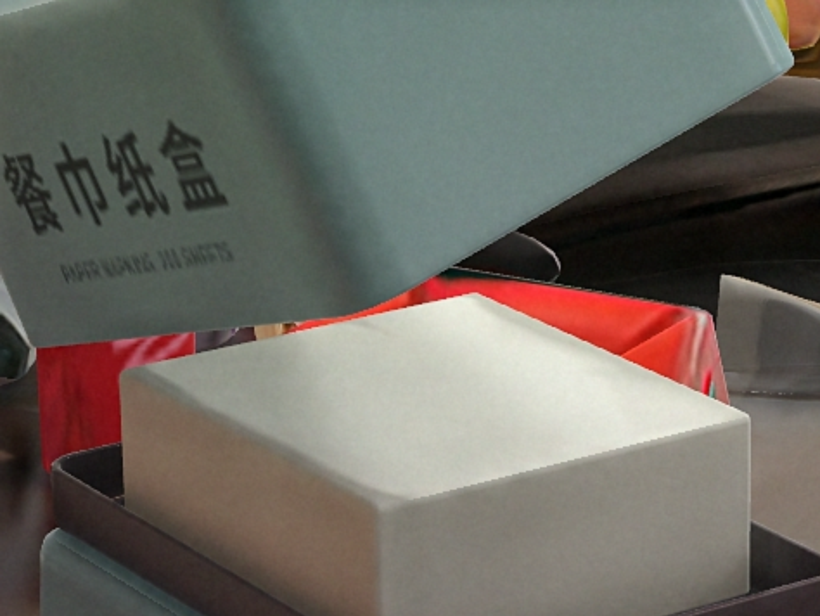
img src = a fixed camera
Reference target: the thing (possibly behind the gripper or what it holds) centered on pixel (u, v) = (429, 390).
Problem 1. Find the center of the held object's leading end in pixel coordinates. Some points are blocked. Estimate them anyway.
[396, 210]
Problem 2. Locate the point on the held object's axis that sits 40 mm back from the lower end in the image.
[314, 32]
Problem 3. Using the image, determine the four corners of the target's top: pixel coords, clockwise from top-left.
[115, 368], [477, 289], [754, 412], [374, 507]
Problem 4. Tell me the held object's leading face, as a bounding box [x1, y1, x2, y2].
[15, 54, 818, 351]
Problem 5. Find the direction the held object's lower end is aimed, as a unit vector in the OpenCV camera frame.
[0.41, 0.89, 0.21]
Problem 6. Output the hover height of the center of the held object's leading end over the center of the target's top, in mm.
40.3 mm
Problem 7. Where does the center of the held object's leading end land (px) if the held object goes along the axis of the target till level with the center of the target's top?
[400, 396]
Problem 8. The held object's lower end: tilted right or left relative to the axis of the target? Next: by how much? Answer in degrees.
Right, 24°
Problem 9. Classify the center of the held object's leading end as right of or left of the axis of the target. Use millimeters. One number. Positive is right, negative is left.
-6.1
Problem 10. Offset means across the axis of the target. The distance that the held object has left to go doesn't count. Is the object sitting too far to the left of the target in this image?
Yes
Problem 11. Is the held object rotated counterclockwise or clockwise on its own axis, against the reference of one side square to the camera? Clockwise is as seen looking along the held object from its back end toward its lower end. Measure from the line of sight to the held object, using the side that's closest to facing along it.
Counterclockwise
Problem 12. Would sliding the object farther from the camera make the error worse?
No
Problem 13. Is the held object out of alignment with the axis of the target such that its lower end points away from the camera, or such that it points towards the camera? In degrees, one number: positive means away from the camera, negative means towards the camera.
-7
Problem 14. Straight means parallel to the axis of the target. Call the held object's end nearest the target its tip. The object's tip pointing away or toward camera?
toward
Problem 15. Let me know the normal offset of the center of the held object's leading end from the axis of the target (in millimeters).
7.2 mm
